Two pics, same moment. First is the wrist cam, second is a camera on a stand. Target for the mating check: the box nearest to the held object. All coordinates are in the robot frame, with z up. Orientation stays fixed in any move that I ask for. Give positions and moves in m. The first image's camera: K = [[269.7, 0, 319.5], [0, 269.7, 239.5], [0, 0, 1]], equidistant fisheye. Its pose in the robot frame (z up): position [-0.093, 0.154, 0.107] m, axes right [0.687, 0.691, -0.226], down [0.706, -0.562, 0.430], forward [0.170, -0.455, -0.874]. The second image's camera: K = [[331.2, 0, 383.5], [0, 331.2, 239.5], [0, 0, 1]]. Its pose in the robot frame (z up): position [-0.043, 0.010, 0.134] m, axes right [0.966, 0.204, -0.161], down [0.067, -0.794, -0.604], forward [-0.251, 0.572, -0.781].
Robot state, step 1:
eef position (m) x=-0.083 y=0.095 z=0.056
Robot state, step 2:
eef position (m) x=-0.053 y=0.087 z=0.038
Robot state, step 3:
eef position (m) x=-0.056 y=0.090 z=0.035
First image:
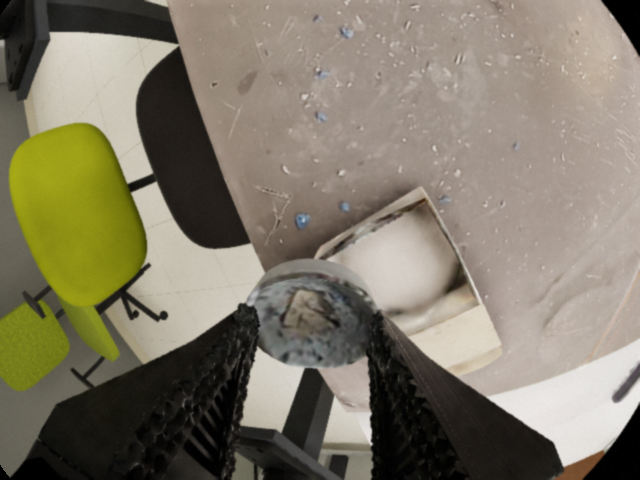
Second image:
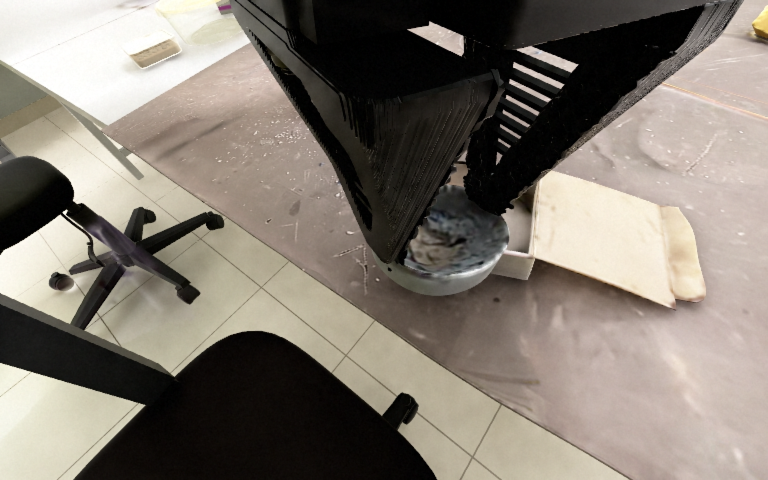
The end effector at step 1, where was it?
x=-0.083 y=0.095 z=0.056
